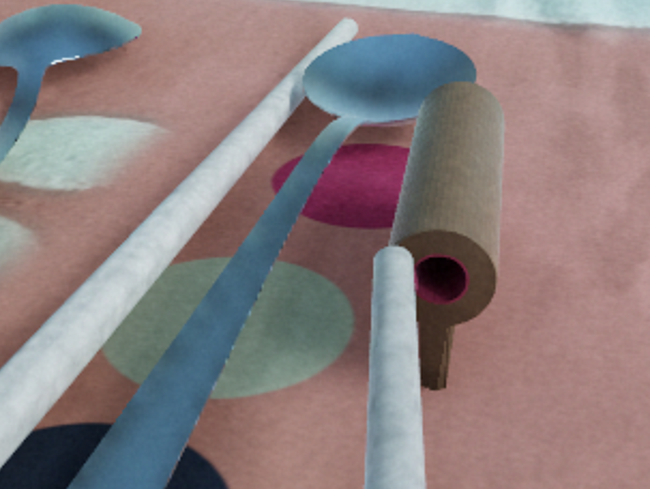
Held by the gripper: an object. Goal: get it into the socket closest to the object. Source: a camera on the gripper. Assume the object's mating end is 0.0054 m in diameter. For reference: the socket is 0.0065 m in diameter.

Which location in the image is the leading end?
(393, 258)
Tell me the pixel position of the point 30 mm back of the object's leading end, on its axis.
(394, 433)
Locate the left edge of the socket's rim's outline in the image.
(413, 274)
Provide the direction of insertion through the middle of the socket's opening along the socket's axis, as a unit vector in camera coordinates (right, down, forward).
[0.11, -0.51, 0.85]
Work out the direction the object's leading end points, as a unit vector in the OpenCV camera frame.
[0.00, -0.55, 0.83]
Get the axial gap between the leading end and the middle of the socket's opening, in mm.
4.2 mm
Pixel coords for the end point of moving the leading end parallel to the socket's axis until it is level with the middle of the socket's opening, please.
(397, 240)
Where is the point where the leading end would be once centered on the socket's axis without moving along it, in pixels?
(437, 298)
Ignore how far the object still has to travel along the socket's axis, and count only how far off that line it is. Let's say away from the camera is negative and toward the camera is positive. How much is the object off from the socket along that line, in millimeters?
+4.5 mm
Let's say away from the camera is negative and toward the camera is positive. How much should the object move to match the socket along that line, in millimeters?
-4.5 mm
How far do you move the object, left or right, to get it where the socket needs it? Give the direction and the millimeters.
5.9 mm right
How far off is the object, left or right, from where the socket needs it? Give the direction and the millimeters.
5.9 mm left
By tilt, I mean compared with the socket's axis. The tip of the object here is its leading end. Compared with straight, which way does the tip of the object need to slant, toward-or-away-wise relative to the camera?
Away from the camera
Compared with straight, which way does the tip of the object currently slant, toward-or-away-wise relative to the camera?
Toward the camera
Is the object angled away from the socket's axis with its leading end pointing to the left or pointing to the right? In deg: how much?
left, 7°
